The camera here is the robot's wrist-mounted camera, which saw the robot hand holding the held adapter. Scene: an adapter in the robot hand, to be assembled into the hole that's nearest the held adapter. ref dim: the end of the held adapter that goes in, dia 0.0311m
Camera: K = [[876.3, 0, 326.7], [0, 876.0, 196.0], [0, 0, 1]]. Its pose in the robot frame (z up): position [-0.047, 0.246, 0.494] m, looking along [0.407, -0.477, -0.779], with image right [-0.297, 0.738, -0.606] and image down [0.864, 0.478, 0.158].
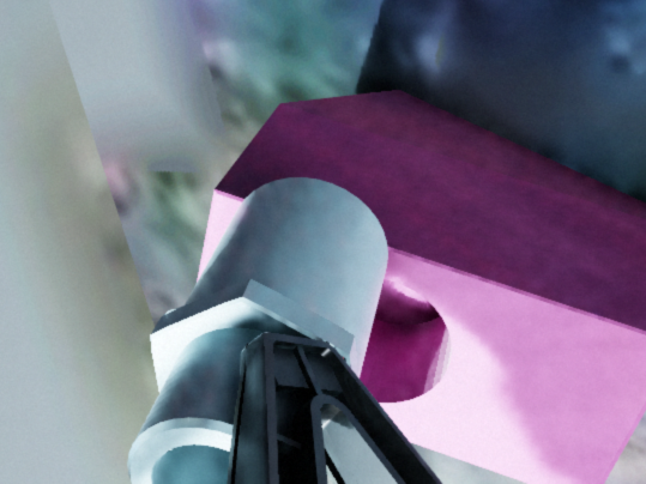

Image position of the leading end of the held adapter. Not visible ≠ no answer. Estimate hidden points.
(308, 246)
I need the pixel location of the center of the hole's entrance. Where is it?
(374, 342)
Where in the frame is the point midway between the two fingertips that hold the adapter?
(230, 404)
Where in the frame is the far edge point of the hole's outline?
(351, 395)
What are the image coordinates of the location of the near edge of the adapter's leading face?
(331, 181)
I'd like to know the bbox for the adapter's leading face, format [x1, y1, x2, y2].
[231, 176, 387, 310]
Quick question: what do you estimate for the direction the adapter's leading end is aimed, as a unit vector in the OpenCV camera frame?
[0.20, -0.50, 0.84]
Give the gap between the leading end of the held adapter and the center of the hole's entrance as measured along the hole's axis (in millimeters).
4.6 mm
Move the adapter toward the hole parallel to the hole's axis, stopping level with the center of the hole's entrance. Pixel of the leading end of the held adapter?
(314, 234)
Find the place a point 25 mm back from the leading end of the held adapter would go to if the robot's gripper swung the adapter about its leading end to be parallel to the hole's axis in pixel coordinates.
(272, 320)
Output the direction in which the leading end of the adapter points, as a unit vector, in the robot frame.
[-0.15, -0.50, -0.86]
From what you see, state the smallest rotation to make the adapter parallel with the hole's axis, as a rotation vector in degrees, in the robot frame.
[3, -2, 1]
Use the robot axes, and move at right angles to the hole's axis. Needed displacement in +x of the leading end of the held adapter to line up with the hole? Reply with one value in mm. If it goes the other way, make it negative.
19.7
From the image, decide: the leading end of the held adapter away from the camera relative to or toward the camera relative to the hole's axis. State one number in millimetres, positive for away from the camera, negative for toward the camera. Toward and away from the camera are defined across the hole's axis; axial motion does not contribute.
-19.5
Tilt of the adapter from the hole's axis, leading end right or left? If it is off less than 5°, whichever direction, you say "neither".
neither
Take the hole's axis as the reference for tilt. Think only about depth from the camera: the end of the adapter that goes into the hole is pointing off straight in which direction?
Toward the camera
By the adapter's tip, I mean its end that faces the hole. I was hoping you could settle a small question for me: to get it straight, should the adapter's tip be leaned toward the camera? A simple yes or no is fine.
No
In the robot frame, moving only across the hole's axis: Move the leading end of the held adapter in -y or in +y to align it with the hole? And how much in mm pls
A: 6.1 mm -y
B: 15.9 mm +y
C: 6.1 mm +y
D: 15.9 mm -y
B
